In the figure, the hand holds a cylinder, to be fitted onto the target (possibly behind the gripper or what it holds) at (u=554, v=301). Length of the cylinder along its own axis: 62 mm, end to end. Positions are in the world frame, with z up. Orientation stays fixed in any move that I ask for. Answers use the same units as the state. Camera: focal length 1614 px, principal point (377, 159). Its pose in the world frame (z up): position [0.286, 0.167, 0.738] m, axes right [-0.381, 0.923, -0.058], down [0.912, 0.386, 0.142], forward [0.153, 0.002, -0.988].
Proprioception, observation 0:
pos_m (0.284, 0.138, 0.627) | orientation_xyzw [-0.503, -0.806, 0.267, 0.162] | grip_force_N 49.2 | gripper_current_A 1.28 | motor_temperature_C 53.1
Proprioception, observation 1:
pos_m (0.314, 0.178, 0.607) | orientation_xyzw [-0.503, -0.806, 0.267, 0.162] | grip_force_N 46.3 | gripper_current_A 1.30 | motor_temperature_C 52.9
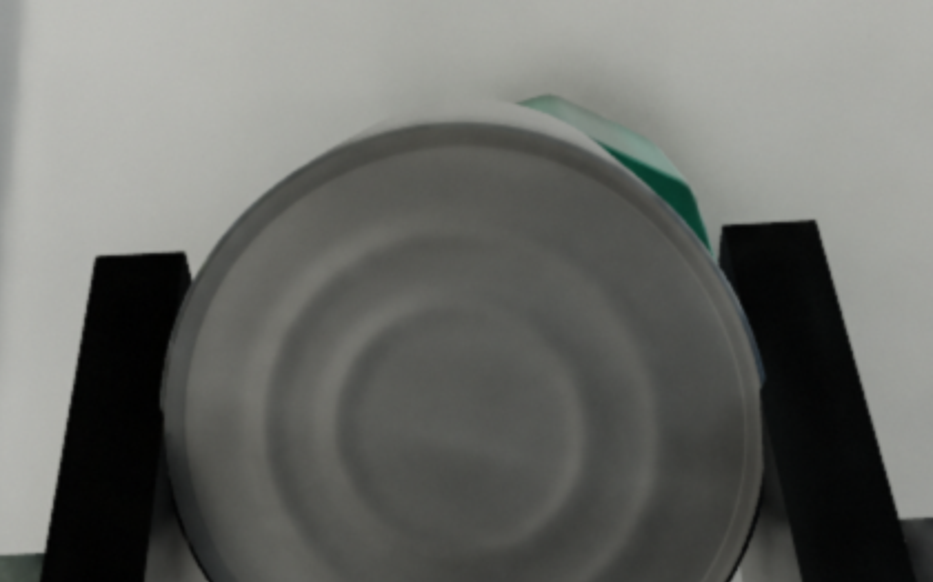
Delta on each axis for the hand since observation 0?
(0.030, 0.040, -0.020)
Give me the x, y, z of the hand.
(0.314, 0.178, 0.607)
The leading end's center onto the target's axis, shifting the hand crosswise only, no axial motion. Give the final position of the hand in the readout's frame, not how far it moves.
(0.314, 0.189, 0.607)
